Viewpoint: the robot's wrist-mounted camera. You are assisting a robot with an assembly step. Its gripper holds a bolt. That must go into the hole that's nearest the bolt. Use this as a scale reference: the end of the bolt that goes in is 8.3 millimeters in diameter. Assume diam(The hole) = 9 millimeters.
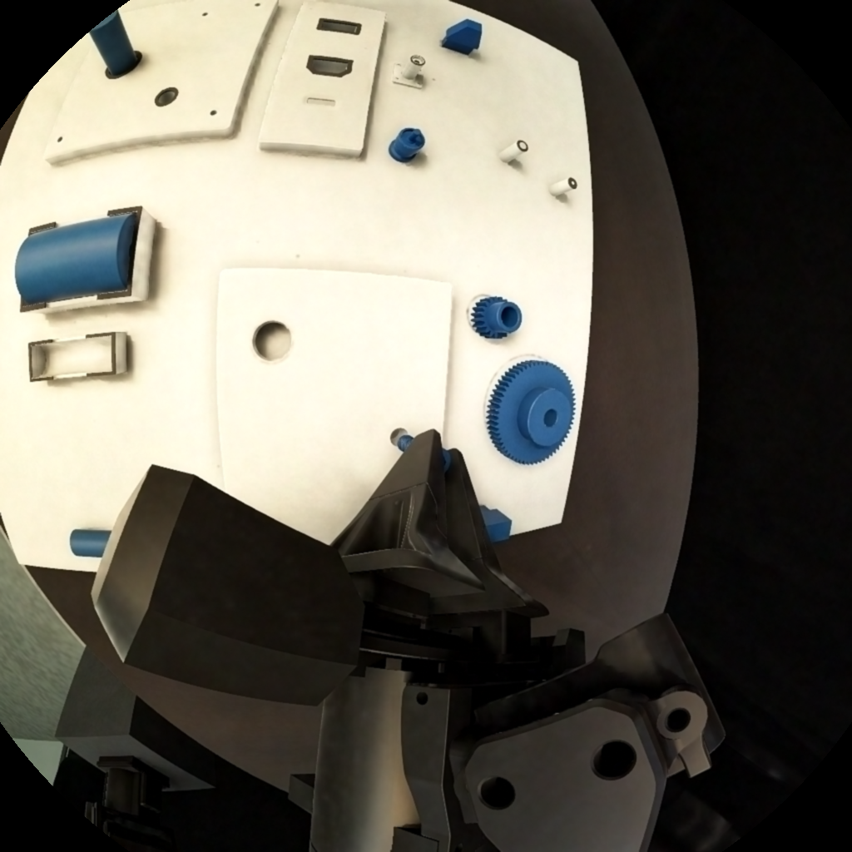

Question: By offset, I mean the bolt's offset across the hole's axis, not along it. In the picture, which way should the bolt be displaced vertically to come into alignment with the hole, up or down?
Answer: Up

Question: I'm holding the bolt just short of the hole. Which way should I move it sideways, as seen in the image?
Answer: Left.

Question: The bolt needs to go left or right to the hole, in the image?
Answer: Left

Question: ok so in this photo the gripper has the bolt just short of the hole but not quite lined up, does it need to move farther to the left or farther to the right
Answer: farther to the left
